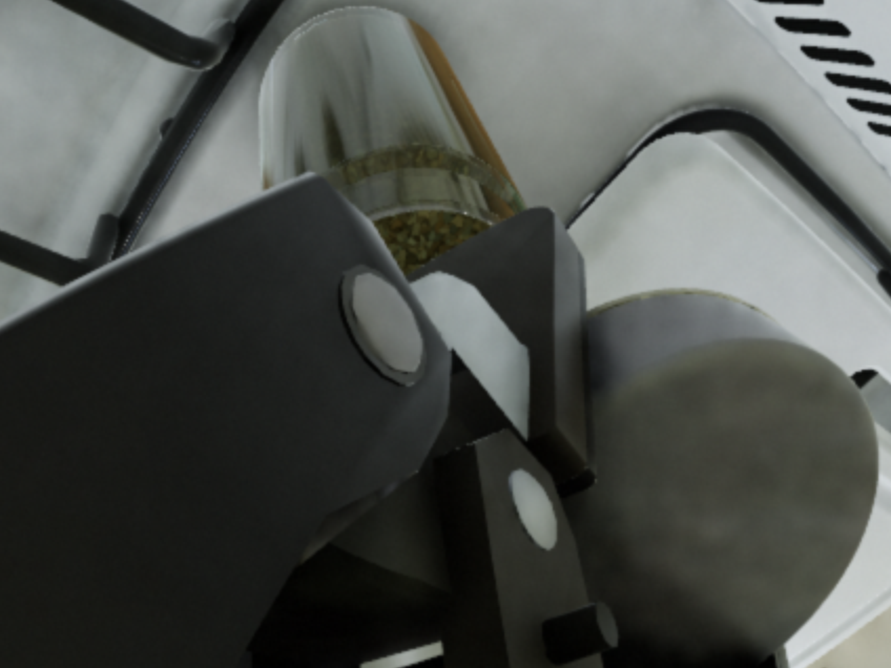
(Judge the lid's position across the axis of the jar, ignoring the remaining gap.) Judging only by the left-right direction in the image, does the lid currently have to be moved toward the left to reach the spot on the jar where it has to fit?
Yes
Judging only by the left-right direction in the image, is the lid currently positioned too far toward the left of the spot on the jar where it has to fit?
No
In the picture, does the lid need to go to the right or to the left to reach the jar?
It needs to go to the left.
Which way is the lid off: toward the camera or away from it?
Toward the camera, 4.4 mm.
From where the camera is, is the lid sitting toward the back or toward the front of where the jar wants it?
front
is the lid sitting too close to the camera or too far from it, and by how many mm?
too close to the camera, 4.4 mm
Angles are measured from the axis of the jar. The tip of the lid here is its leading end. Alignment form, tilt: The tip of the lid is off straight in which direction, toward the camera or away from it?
The tip is off straight by 14.9° away from the camera.
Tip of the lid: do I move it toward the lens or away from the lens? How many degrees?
Toward the lens, 14.9°
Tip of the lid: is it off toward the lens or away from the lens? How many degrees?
Away from the lens, 14.9°
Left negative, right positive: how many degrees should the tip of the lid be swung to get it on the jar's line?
7.9°
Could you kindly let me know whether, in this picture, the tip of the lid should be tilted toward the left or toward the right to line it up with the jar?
The tip should be tilted toward the right.
